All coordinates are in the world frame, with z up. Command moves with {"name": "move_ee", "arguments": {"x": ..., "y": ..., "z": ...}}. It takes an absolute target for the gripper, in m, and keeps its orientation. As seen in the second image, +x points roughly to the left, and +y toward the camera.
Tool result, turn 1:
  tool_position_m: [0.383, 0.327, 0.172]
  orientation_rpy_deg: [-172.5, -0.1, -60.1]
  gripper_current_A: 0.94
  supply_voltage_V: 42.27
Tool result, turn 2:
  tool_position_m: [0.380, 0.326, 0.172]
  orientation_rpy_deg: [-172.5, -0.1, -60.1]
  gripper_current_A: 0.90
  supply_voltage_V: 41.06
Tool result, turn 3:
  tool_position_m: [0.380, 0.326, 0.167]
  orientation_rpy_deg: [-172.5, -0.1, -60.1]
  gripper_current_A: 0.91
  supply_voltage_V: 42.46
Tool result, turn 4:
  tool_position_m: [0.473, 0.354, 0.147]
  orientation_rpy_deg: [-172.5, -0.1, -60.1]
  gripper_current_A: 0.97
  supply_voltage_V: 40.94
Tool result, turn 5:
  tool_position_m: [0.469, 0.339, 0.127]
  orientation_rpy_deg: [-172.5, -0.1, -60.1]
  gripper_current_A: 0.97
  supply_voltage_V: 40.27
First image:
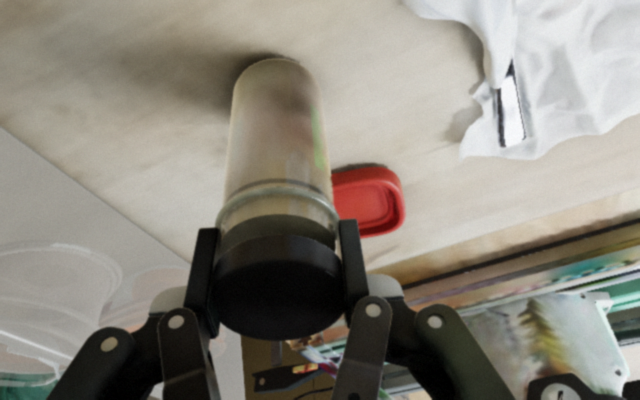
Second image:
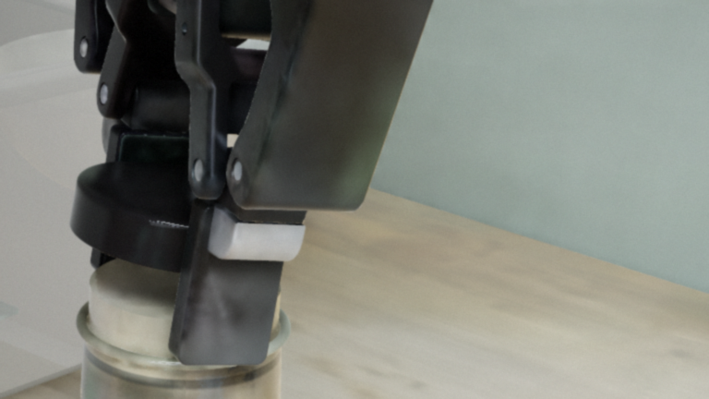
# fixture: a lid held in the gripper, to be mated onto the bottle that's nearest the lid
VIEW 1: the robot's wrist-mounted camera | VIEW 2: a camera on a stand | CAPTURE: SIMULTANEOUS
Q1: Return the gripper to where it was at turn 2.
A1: {"name": "move_ee", "arguments": {"x": 0.380, "y": 0.326, "z": 0.172}}
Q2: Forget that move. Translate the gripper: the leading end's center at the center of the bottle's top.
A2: {"name": "move_ee", "arguments": {"x": 0.467, "y": 0.337, "z": 0.115}}
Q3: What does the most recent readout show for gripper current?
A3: 0.97 A
